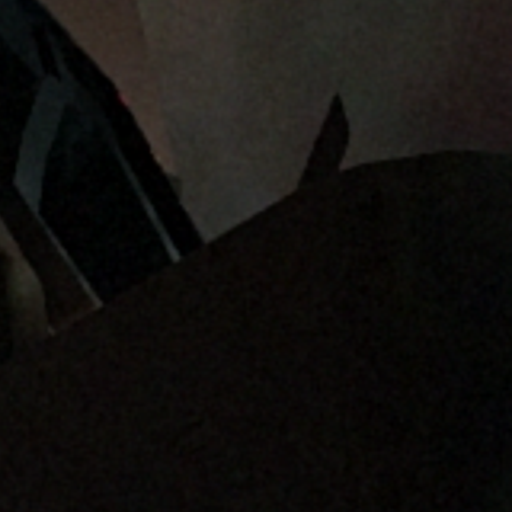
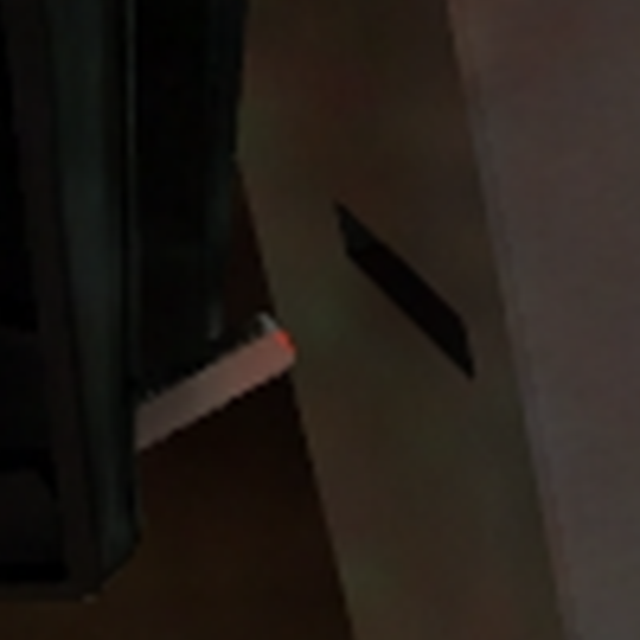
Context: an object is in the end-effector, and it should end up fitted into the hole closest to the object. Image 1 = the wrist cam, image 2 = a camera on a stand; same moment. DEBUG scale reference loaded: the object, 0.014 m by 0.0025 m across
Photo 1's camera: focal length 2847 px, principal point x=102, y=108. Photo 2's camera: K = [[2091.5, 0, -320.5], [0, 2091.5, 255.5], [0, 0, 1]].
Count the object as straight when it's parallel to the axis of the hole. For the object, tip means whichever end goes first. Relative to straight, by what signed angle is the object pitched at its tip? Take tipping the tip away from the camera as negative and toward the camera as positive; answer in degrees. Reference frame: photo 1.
+8°
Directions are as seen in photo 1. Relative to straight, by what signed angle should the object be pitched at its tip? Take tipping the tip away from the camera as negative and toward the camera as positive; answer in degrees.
-8°
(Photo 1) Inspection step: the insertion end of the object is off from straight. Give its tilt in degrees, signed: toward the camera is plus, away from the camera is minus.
8°
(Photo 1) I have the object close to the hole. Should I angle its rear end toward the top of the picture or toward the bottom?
Bottom
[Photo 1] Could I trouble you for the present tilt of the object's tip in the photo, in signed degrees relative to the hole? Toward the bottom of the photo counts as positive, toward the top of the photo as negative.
+11°
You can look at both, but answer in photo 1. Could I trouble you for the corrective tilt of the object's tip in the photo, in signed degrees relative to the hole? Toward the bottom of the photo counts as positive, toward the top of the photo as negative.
-11°
